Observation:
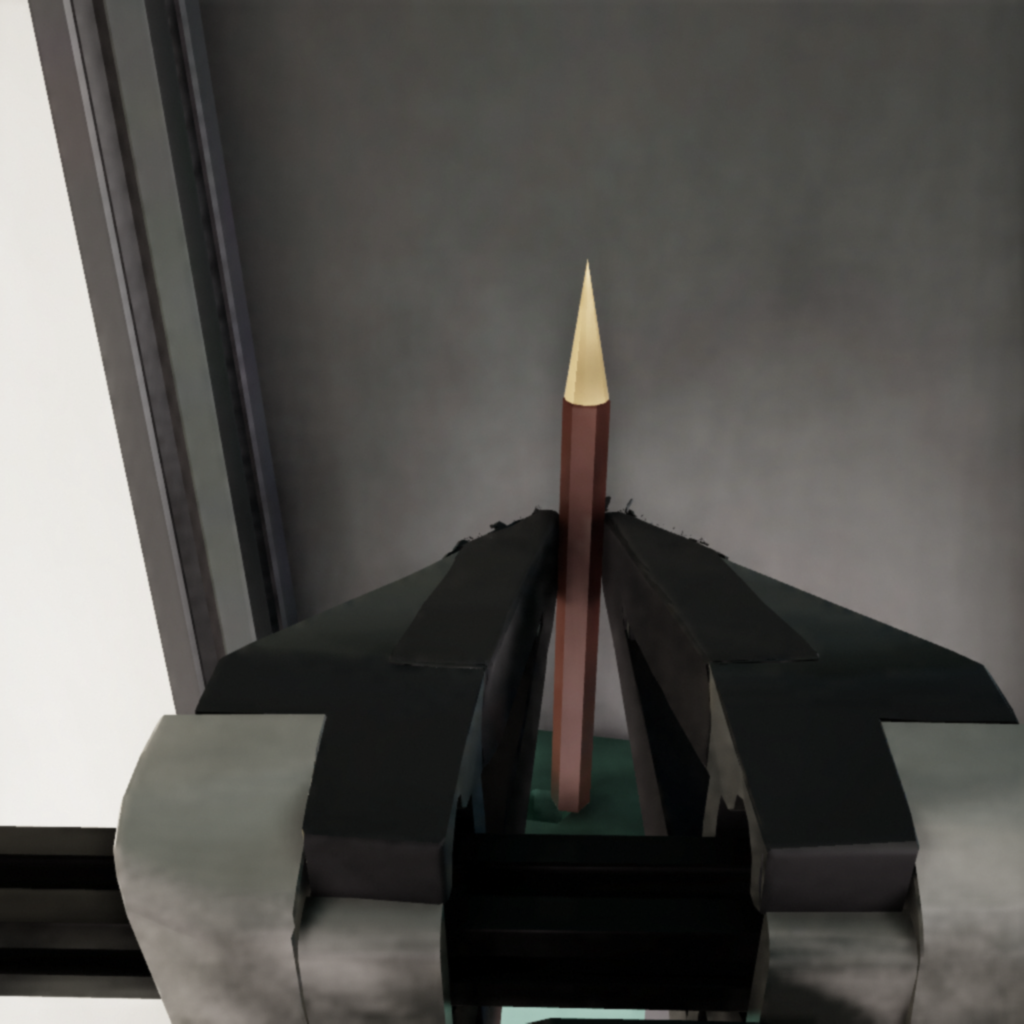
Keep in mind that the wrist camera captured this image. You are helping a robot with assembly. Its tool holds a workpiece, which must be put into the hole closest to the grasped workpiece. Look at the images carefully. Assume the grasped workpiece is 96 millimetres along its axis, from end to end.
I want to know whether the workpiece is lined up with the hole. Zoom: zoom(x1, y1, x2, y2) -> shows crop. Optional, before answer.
zoom(430, 590, 700, 860)
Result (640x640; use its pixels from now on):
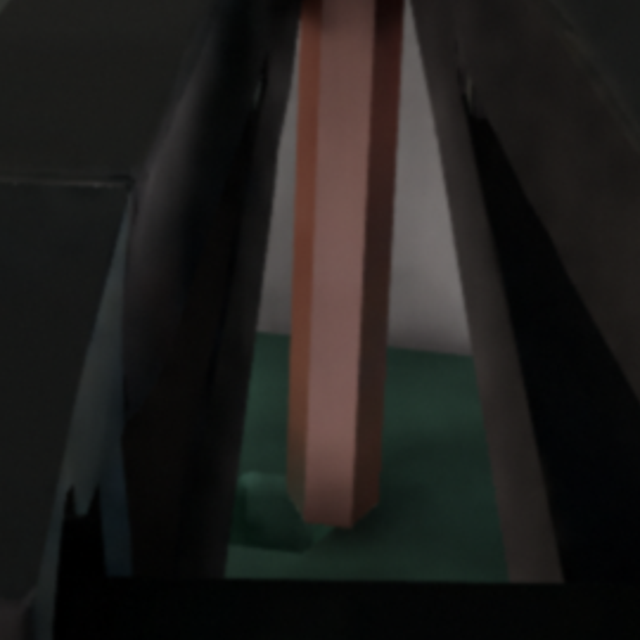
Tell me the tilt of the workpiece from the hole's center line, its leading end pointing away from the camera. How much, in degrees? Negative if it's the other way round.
7
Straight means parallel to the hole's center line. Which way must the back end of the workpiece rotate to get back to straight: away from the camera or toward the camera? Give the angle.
Away from the camera, 7°
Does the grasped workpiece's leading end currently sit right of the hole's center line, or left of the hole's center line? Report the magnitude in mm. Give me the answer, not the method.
4.3 mm right
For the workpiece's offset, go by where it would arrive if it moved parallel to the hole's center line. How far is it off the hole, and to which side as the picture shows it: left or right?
4.3 mm to the right
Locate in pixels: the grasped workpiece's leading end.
(332, 500)
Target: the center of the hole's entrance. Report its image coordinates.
(274, 511)
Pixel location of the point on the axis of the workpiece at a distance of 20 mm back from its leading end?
(342, 285)
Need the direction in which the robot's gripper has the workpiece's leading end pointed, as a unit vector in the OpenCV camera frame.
[-0.01, 0.89, 0.45]
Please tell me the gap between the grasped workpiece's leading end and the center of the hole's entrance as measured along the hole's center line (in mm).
1.4
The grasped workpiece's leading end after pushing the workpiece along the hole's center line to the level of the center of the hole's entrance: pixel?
(331, 516)
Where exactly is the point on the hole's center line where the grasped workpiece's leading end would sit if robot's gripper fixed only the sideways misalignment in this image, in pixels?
(274, 495)
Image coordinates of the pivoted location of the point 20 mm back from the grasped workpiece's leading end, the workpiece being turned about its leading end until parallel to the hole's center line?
(344, 265)
